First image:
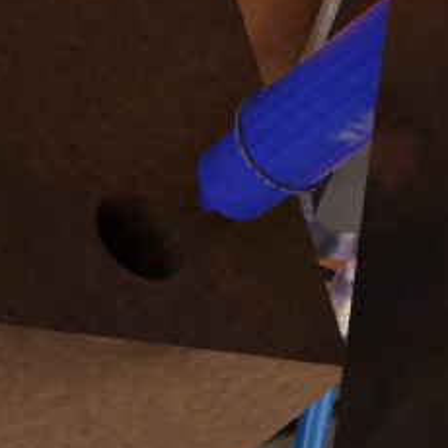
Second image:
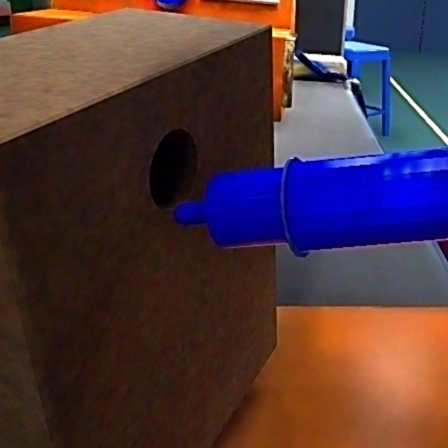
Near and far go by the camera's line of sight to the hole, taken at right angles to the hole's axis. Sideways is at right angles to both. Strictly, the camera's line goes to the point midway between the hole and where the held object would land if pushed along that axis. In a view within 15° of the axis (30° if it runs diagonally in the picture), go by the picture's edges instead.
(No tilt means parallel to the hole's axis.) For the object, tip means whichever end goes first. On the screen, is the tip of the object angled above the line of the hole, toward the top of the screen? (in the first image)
Yes
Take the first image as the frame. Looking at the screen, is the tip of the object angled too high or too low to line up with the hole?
Too high
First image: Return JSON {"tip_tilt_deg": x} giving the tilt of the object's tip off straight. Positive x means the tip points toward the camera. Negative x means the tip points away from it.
{"tip_tilt_deg": -15}
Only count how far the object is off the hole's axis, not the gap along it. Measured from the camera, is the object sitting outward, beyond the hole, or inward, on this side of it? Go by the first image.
Outward
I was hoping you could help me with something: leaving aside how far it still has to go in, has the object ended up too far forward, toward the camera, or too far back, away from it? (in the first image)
back
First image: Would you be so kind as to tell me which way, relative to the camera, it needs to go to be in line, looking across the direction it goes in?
Toward the camera
